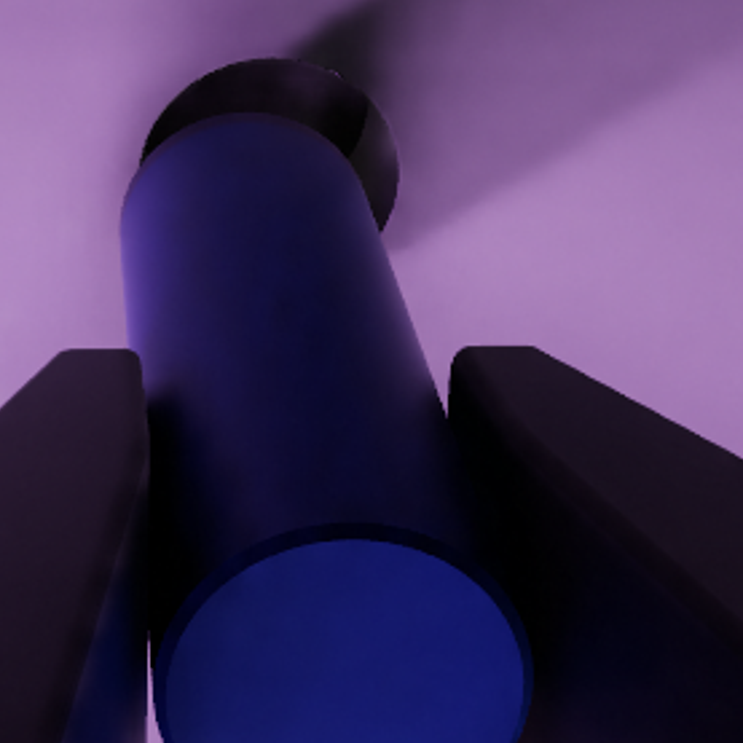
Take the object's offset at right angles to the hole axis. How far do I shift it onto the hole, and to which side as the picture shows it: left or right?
2 mm to the right

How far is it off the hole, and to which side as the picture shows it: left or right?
2 mm to the left

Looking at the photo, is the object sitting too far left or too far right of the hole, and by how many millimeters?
Too far left, 2 mm

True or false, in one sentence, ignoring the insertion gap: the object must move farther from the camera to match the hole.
False, it must not move farther from the camera.
